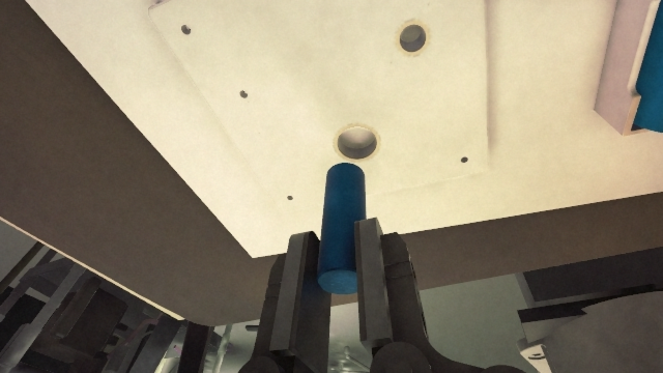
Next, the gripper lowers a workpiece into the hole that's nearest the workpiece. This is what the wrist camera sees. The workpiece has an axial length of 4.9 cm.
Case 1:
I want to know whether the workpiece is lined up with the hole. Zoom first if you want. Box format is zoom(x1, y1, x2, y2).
zoom(270, 80, 500, 310)
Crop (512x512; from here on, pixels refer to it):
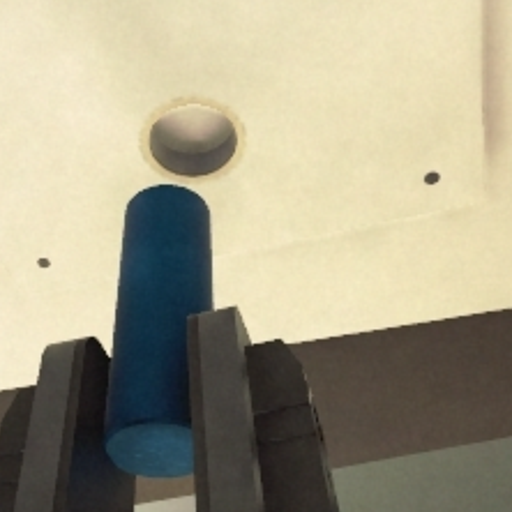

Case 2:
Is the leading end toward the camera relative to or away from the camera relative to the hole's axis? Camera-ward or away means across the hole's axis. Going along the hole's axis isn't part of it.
Away

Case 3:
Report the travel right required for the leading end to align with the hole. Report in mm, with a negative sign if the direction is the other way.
4.4

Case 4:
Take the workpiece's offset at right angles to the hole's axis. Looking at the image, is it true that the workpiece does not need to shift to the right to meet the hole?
No
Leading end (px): (167, 215)
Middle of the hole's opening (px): (192, 142)
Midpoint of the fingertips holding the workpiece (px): (159, 401)
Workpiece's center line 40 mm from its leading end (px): (162, 396)
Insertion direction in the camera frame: [0.07, -0.68, 0.73]
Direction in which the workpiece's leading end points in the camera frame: [0.05, -0.68, 0.73]

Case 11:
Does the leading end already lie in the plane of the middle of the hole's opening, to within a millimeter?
No
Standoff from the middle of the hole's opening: 20.2 mm
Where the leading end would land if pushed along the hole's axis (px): (170, 151)
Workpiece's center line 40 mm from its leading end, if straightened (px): (158, 396)
